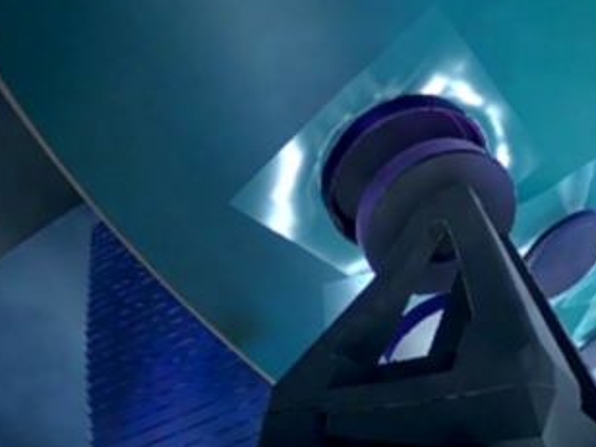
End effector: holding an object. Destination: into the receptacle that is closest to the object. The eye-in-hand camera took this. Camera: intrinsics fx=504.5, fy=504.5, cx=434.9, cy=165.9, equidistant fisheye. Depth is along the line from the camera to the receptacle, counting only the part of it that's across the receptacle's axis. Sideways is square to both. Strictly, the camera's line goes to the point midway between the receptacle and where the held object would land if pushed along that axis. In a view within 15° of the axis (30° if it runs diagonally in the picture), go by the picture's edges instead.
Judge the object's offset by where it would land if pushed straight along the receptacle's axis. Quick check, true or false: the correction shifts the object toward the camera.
True

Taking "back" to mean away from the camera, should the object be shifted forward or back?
forward

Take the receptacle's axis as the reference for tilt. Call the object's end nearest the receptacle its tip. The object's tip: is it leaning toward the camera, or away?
away

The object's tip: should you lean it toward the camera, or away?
toward

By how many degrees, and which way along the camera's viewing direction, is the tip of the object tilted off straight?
9° away from the camera
